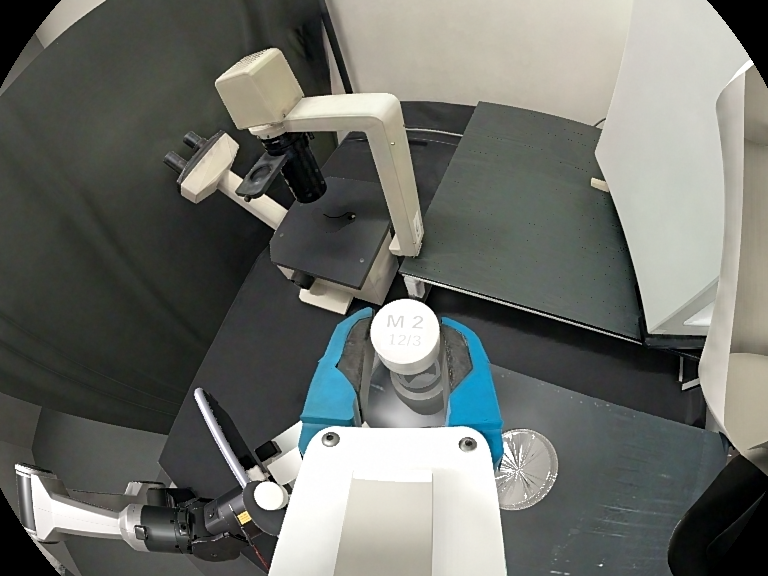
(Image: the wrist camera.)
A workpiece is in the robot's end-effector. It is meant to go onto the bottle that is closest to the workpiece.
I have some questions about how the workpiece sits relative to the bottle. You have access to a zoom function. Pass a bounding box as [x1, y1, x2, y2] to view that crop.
[330, 270, 480, 420]
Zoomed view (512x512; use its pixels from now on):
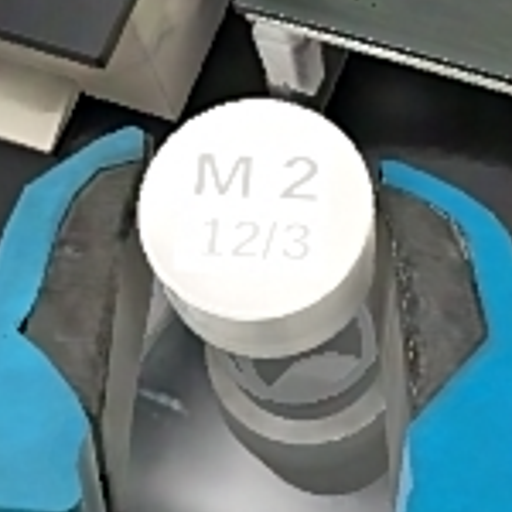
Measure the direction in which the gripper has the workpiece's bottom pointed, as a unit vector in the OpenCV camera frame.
[0.17, 0.46, 0.87]
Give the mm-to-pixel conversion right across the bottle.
5.1
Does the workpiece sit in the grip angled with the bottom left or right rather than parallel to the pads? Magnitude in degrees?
right, 2°
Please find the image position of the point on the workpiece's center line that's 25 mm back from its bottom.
(255, 208)
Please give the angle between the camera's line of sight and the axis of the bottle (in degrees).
14°
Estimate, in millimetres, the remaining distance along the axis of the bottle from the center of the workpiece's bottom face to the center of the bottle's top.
Hard to tell when looking along the axis: roughly 4 to 25 mm. A look from the side would settle it.
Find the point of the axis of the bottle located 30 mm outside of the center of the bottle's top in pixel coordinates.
(283, 275)
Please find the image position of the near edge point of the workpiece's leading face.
(302, 351)
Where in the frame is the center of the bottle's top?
(296, 316)
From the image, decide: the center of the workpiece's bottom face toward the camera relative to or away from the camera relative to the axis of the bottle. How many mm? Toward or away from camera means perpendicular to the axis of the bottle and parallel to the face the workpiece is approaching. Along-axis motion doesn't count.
away, 11.4 mm
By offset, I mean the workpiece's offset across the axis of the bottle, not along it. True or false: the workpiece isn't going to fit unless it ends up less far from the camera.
True
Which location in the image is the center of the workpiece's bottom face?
(268, 251)
